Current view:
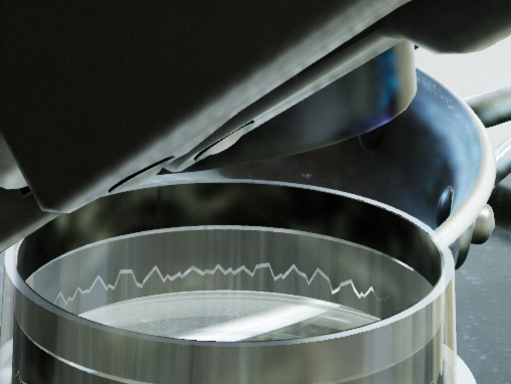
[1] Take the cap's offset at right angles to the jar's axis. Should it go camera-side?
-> Yes.

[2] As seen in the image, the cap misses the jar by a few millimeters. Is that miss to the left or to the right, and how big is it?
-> To the left, 7.6 mm

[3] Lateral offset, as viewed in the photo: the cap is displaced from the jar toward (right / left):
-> Left

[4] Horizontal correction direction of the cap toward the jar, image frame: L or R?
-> R

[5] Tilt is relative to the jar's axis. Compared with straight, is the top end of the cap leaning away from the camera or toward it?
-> Away

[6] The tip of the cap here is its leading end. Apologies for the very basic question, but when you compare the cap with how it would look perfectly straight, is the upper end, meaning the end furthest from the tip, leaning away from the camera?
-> Yes

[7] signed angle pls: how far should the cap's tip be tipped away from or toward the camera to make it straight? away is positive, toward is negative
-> +4.5°

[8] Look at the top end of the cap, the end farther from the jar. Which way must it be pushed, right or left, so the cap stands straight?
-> Right
